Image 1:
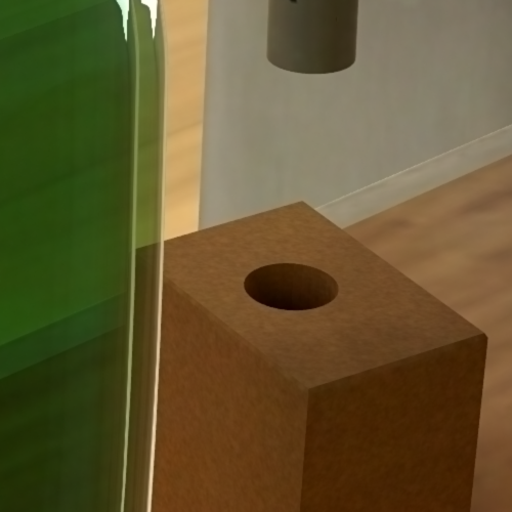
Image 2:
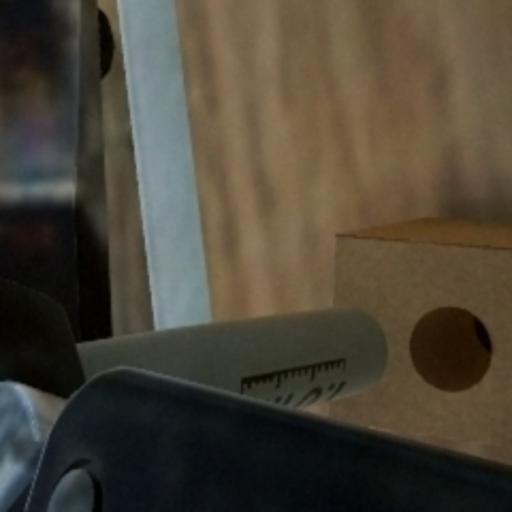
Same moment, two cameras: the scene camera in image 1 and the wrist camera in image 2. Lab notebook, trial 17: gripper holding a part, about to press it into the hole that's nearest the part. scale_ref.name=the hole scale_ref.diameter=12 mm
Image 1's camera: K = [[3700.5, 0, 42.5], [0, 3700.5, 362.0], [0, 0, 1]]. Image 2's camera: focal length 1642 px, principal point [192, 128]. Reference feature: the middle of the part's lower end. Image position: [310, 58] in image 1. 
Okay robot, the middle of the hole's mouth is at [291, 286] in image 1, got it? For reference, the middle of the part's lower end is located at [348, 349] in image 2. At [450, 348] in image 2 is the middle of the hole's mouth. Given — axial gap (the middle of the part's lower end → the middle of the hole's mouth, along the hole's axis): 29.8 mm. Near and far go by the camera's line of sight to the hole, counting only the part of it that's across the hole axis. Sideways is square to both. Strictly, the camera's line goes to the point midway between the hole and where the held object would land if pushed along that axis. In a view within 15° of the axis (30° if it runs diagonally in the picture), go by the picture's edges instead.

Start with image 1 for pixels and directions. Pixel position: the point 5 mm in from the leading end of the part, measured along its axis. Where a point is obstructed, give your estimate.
[312, 20]
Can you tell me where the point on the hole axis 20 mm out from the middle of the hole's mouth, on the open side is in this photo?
[300, 147]
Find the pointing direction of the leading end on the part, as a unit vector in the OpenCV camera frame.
[-0.01, 0.90, 0.43]
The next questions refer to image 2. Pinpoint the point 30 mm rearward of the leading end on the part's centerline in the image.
[225, 372]
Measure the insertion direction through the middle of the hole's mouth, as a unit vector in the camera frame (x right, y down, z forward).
[0.45, -0.01, 0.89]
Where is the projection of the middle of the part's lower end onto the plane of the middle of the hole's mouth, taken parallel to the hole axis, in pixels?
[425, 322]
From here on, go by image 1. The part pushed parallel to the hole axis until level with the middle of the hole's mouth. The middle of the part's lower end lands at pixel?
[296, 267]
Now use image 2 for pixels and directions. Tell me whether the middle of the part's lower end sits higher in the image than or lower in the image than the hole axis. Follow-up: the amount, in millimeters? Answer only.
Higher, 5 mm
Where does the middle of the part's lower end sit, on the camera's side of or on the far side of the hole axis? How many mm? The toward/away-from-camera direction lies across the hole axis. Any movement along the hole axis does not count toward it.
Far side, 2 mm
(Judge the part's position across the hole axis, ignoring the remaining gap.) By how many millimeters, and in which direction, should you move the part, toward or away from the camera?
2 mm toward the camera
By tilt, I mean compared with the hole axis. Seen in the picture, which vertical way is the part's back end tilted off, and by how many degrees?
Up, 4°
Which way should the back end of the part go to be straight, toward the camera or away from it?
Toward the camera, by 4°.
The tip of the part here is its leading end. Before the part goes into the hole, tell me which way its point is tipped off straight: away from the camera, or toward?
Toward
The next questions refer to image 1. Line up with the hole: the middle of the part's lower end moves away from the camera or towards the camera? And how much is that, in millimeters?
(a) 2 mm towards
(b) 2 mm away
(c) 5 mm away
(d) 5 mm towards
d
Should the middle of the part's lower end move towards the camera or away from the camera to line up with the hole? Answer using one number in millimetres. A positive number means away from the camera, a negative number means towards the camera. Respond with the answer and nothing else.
-5
